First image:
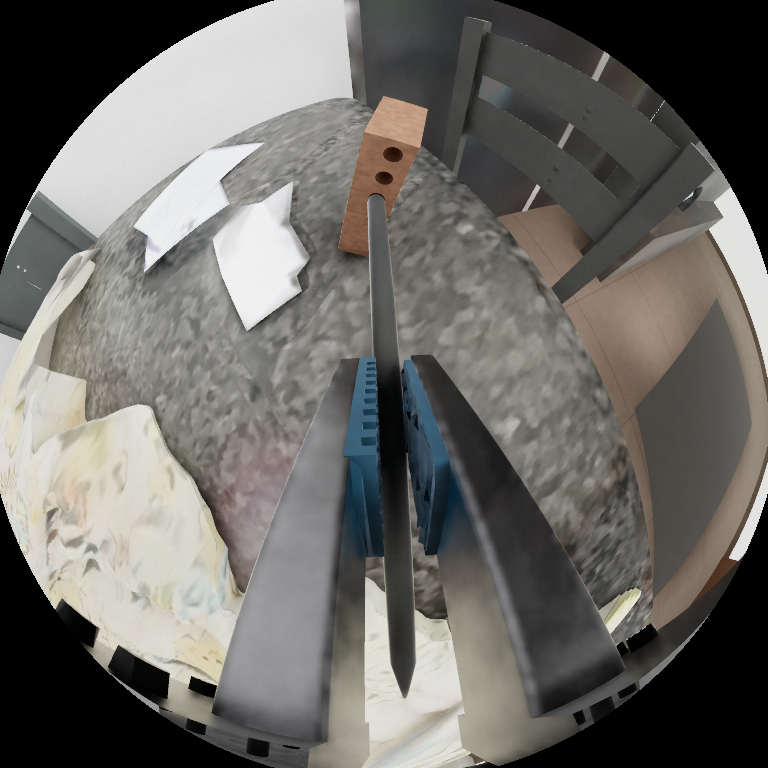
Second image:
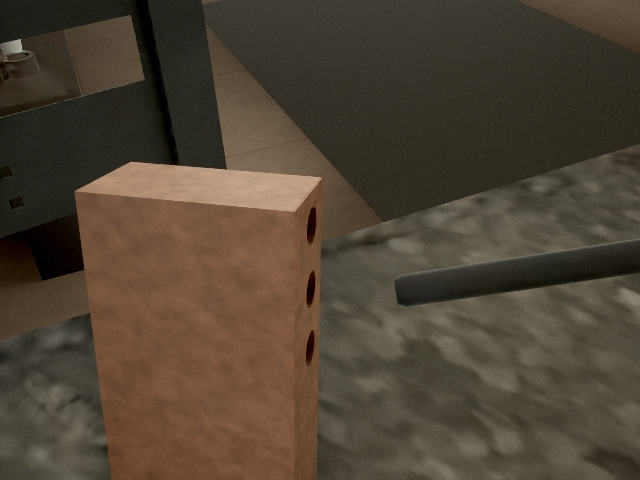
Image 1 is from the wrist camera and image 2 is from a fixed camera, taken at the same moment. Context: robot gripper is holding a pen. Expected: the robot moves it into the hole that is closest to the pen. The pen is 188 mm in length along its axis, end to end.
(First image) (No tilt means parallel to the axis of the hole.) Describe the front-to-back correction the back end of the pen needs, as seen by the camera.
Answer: Leaning away from the camera
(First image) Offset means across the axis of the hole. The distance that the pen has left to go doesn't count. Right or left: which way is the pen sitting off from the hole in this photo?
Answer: left
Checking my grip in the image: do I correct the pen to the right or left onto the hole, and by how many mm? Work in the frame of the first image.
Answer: Right, 0.8 mm
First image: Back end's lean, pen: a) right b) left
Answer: a
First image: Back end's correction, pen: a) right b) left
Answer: b
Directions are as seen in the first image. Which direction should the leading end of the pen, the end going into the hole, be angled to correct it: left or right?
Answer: right
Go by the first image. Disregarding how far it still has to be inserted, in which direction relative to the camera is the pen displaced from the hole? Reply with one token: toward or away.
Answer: toward
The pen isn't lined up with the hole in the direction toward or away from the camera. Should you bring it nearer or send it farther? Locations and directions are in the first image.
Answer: Farther
